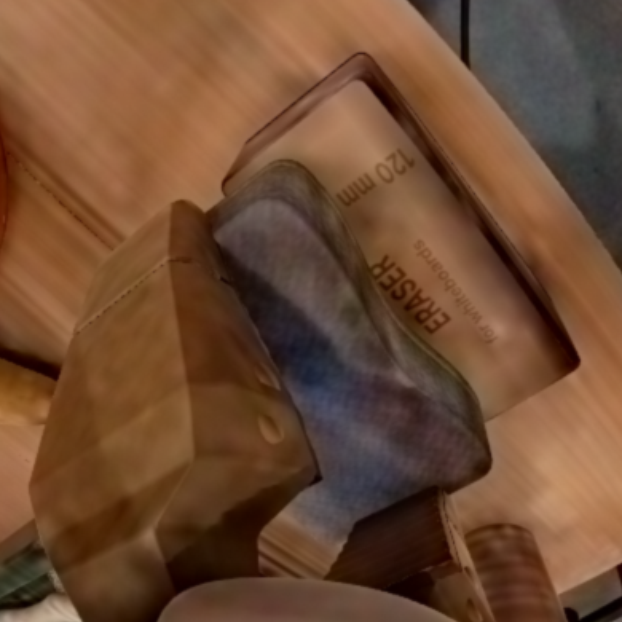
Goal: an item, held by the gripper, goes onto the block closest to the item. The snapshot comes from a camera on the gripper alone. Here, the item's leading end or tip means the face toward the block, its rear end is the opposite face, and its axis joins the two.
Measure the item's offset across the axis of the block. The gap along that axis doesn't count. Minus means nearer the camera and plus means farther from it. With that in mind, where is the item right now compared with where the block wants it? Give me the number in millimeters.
+23.3 mm

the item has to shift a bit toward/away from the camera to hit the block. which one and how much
toward, 23.3 mm

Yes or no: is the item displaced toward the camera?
No

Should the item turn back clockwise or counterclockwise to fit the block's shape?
counterclockwise

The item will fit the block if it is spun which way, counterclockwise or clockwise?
counterclockwise

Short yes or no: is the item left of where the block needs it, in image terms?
Yes

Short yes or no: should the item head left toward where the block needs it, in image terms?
No
